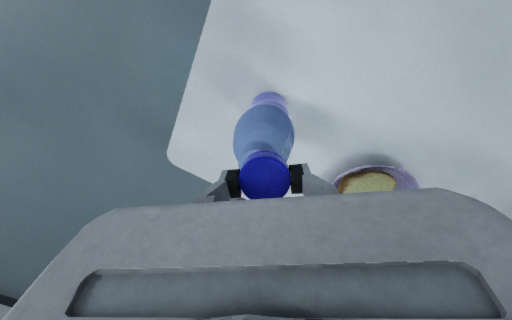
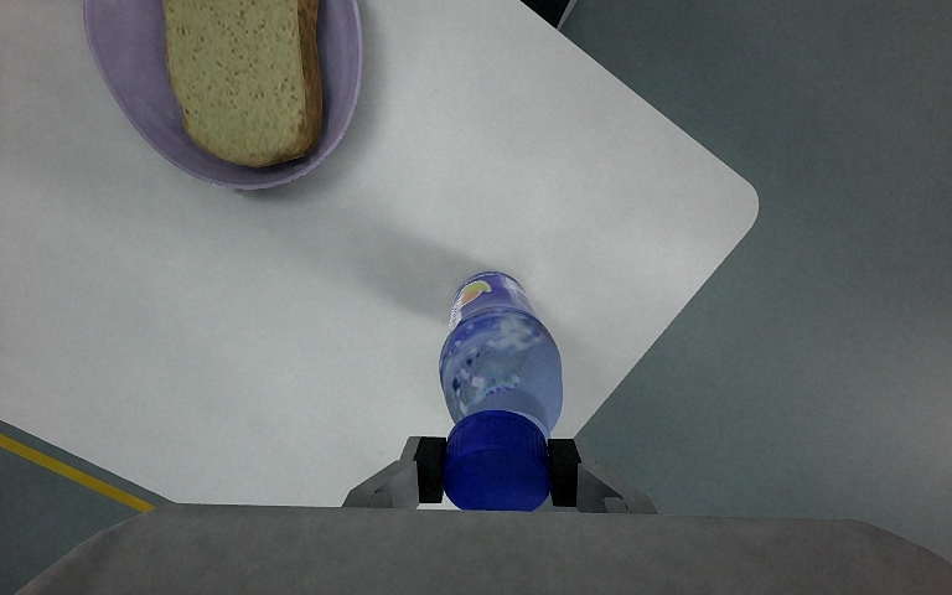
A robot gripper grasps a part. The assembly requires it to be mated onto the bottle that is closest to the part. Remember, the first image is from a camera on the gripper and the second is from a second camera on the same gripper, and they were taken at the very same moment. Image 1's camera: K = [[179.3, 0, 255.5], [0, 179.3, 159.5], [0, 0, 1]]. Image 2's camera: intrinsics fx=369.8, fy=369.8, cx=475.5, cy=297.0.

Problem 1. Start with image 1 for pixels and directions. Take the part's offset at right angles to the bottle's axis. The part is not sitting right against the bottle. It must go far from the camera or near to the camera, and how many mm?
Near to the camera, by 1.3 mm.
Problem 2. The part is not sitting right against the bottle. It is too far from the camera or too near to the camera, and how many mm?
Too far from the camera, by 1.3 mm.
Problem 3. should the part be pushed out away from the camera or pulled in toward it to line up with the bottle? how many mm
pulled in toward the camera, 1.3 mm
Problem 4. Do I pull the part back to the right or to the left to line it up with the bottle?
left
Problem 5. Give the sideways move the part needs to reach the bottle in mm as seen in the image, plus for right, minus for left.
-6.9 mm
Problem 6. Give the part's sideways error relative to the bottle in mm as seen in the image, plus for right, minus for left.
+6.9 mm
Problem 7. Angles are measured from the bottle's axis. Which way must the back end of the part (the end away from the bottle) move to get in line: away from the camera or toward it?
Away from the camera
